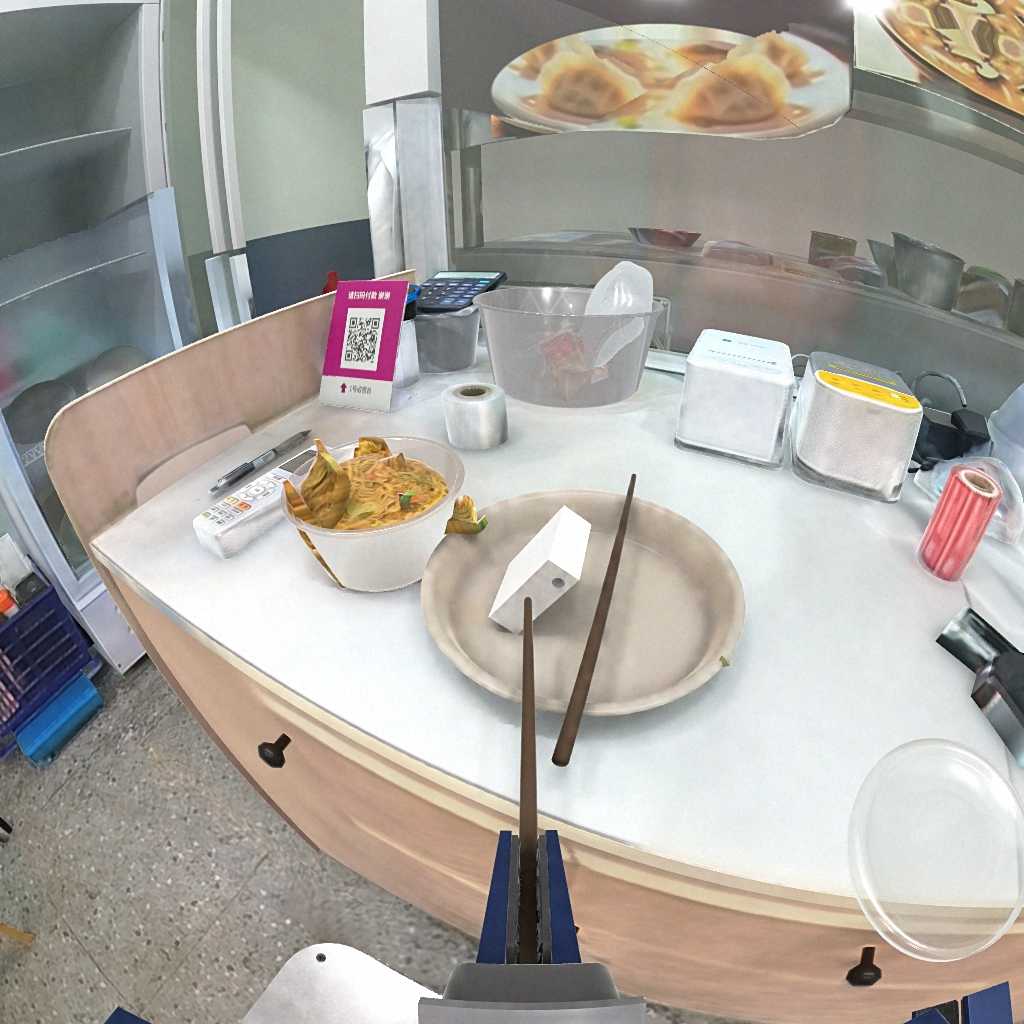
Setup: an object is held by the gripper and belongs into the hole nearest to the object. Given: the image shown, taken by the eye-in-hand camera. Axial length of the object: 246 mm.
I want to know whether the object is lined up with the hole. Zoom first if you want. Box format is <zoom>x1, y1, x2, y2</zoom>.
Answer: <zoom>480, 560, 580, 660</zoom>
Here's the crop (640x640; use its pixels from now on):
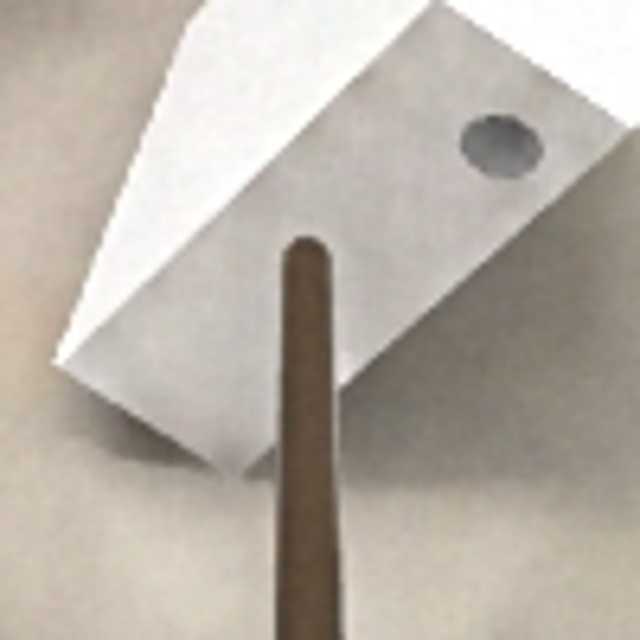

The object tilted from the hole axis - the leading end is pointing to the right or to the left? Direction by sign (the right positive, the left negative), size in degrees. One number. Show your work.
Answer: Leading end at (306, 245)
30 mm back along its center line: (308, 526)
If it were straight, that would be at (216, 521)
The difference has a component of 89.8 px to the right
At about 13.63 px/mm, that's 89.8 / 13.63 = 6.6 mm
Its tail end leans asin(6.6 / 30) = 13° that way, so its leading end points to the left
Answer: -13

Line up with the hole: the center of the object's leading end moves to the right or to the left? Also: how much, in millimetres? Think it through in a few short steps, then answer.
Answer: Leading end at (306, 245), hole at (501, 147)
Gap along the axis ≈ 12.6 mm
Pushed straight in, it lands at (340, 142)
Its miss has a component of 156.1 px to the left
Scale that way ≈ 12.14 px/mm
Offset = 156.1 / 12.14 = 12.9 mm
Answer: 12.9 mm right

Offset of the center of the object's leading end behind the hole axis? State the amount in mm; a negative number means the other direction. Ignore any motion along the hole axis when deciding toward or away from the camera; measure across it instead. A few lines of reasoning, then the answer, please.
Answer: Leading end at (306, 245), hole at (501, 147)
Gap along the axis ≈ 12.6 mm
Pushed straight in, it lands at (340, 142)
Its miss has a component of 39.8 px away from the viewer
Scale that way ≈ 8.81 px/mm
Offset = 39.8 / 8.81 = 4.5 mm
Answer: 4.5

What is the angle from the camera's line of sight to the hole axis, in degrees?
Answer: 43

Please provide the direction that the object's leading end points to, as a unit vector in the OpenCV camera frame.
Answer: [0.02, -0.56, 0.83]
